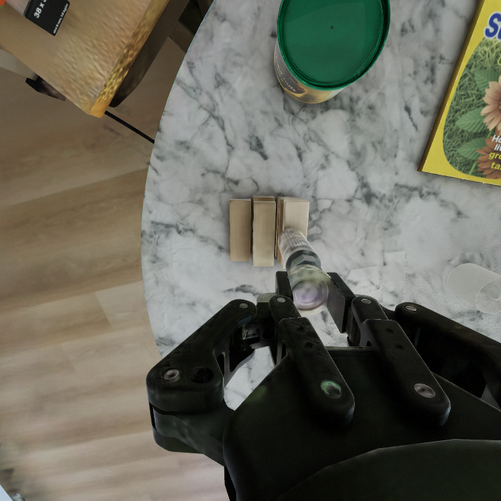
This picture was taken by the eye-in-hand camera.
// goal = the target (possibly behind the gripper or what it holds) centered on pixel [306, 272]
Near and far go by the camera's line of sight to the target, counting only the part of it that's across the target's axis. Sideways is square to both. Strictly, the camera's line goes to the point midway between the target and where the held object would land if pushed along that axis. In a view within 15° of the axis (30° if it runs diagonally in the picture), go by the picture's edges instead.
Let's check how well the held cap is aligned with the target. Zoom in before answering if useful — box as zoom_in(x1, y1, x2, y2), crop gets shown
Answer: zoom_in(250, 210, 350, 310)
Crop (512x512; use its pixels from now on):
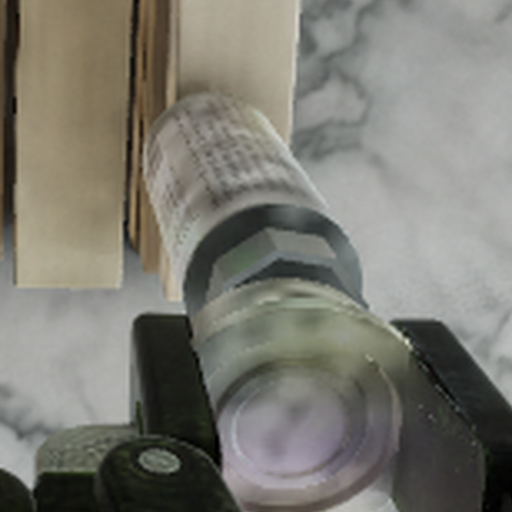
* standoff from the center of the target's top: 23.5 mm

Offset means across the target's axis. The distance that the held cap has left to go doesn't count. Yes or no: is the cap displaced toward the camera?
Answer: Yes

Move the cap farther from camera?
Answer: Yes

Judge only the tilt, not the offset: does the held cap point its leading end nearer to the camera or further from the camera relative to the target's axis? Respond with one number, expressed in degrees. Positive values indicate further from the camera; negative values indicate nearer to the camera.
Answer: -7

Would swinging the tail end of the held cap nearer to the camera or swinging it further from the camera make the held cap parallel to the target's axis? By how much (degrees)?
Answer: nearer, 7°

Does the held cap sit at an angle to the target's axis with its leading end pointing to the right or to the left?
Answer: right

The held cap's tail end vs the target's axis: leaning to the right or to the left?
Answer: left
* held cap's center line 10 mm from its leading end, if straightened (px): [289, 407]
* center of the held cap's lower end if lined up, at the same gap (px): [325, 394]
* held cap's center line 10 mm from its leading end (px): [288, 417]
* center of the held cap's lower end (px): [274, 372]
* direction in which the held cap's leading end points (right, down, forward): [0.01, -0.45, 0.89]
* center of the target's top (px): [289, 322]

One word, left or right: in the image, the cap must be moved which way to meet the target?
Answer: right

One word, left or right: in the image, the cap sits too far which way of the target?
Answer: left
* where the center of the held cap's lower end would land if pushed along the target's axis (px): [244, 302]
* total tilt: 8°
